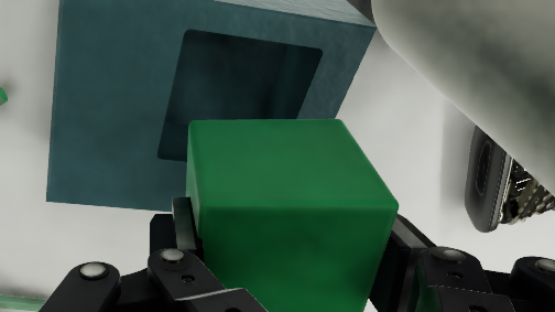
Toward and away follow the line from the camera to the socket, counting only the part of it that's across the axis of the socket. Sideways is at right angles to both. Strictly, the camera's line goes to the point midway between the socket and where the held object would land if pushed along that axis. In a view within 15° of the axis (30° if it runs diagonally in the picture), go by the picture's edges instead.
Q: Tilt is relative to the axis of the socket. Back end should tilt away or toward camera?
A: away

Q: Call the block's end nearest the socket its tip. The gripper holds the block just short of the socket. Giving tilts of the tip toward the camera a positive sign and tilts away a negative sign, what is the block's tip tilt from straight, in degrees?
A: -6.6°

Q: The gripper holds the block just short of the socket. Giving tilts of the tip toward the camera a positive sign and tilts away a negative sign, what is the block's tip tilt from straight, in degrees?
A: -6.6°

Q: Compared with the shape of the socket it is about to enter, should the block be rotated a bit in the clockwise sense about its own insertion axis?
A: Yes

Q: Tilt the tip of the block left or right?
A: Left

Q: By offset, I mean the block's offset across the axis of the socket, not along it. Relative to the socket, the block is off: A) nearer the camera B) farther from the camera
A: B

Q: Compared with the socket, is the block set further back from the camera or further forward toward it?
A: Further back

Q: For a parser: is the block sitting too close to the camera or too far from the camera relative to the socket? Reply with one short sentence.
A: It is too far from the camera.
